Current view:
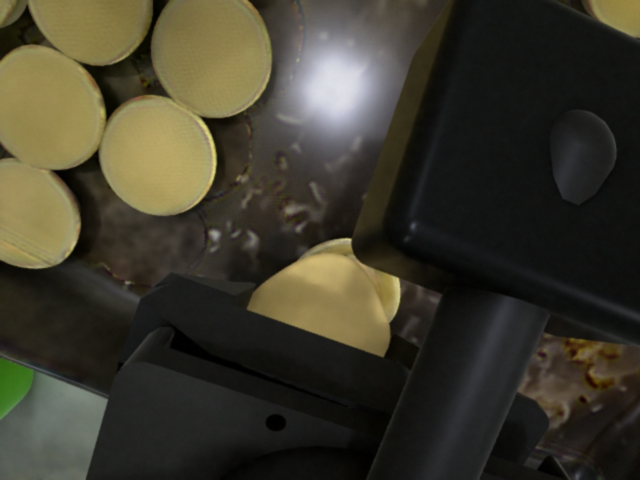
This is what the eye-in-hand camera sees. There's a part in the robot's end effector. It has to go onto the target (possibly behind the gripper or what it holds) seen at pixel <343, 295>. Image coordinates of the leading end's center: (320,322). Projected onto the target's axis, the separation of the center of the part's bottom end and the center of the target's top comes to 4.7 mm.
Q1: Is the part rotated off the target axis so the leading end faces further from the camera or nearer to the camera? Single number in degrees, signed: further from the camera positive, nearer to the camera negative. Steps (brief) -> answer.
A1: Leading end at (320,322)
10 mm back along its center line: (319,333)
If it were straight, that would be at (319,332)
The difference has a component of 1.2 px further from the camera
At about 2.07 px/mm, that's 1.2 / 2.07 = 0.6 mm
Its tail end leans asin(0.6 / 10) = 3° that way, so its leading end points nearer to the camera
So: -3

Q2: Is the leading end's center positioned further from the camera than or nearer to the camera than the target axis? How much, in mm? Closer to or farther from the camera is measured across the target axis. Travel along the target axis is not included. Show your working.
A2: Leading end at (320,322), target at (343,295)
Gap along the axis ≈ 4.7 mm
Pushed straight on, it lands at (320,317)
Its miss has a component of 22.2 px further from the camera
Scale that way ≈ 1.96 px/mm
Offset = 22.2 / 1.96 = 11.3 mm
So: further, 11.3 mm

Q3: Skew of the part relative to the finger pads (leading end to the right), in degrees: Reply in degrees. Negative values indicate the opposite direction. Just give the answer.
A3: 0

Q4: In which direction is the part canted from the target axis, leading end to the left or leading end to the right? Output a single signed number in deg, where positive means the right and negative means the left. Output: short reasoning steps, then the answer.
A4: Leading end at (320,322)
10 mm back along its center line: (319,333)
If it were straight, that would be at (319,332)
The difference has a component of 0.1 px to the right
At about 2.26 px/mm, that's 0.1 / 2.26 = 0.0 mm
Its tail end leans asin(0.0 / 10) = 0° that way
So: 0

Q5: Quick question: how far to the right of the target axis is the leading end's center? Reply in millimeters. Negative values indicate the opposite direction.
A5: -11.3

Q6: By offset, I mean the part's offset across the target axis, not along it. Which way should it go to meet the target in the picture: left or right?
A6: Right

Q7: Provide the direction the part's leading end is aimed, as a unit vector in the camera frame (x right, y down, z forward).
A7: [0.01, -0.29, 0.96]
